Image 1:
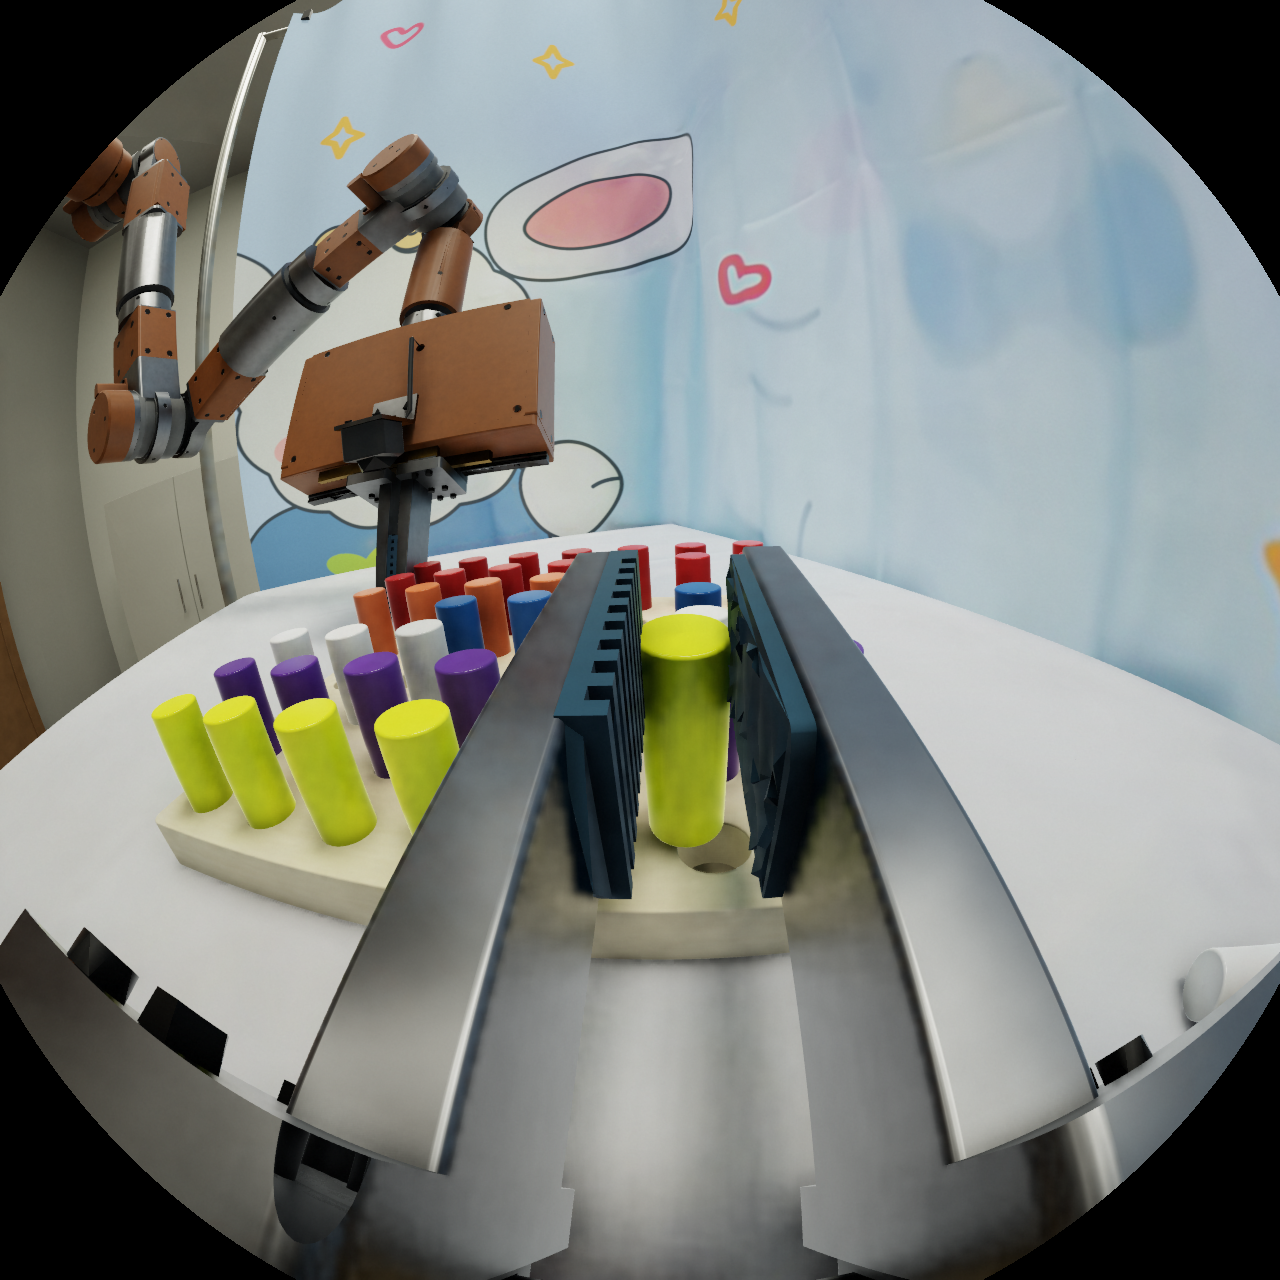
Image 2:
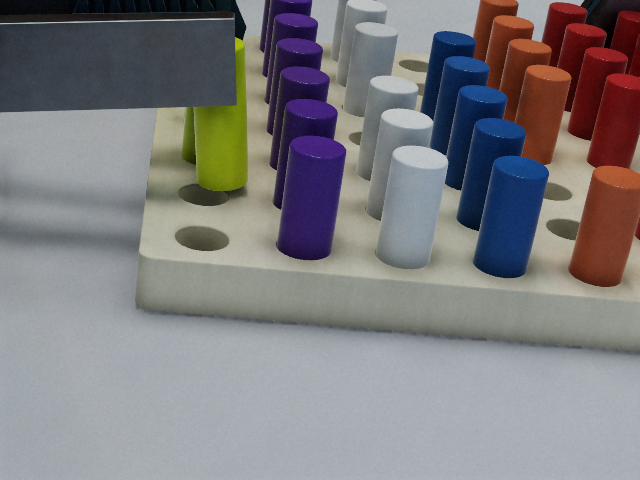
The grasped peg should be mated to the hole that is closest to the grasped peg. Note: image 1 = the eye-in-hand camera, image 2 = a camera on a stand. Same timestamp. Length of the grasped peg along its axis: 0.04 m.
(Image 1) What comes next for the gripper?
Tilt the grasped peg's tail end 7° away from the camera, pivoting on its leading end. Move the grasped peg 5 mm right and 5 mm towards the camera. Then guide it straight in.

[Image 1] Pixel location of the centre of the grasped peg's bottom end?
(686, 820)

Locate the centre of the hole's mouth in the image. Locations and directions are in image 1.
(714, 845)

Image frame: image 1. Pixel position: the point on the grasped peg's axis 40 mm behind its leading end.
(683, 634)

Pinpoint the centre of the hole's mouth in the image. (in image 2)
(203, 194)

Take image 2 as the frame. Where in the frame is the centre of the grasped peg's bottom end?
(222, 180)

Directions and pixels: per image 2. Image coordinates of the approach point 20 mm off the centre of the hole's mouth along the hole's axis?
(210, 127)

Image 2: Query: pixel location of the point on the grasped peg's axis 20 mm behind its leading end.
(220, 114)

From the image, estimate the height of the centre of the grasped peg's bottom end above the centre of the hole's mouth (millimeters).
2 mm

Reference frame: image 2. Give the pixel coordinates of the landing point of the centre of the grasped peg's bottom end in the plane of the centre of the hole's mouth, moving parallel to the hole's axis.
(222, 188)

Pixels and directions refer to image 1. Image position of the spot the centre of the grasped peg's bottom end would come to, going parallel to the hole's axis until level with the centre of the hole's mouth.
(686, 828)
